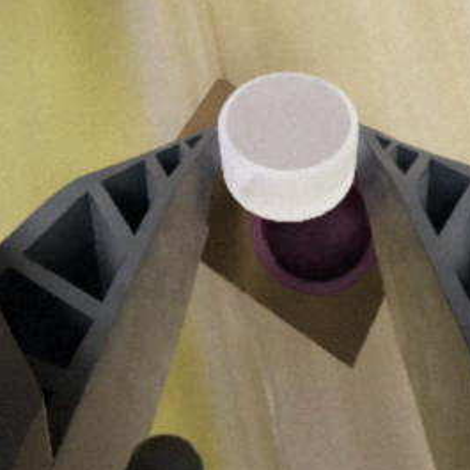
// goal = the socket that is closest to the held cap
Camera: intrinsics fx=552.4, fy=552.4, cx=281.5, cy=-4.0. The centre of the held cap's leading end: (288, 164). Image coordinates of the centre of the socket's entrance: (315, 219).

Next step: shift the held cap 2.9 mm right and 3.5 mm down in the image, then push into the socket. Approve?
No. Tilt the held cap's rear end 5 deg left and 22 deg down in the image, pivoting on its leading end. Then make that move, and slide it straight in.
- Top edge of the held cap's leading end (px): (288, 115)
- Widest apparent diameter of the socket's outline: 119 px
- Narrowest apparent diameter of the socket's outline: 111 px
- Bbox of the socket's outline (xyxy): [260, 163, 371, 281]
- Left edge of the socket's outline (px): (260, 220)
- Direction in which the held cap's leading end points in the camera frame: [0.02, 0.81, 0.58]
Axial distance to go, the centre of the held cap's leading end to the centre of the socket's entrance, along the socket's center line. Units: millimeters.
Unclear when looking along the axis: about 26 to 43 mm. A side view would settle it.
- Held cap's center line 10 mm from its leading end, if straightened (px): (283, 150)
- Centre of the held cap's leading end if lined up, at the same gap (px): (303, 181)
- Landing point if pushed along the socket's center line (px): (304, 205)
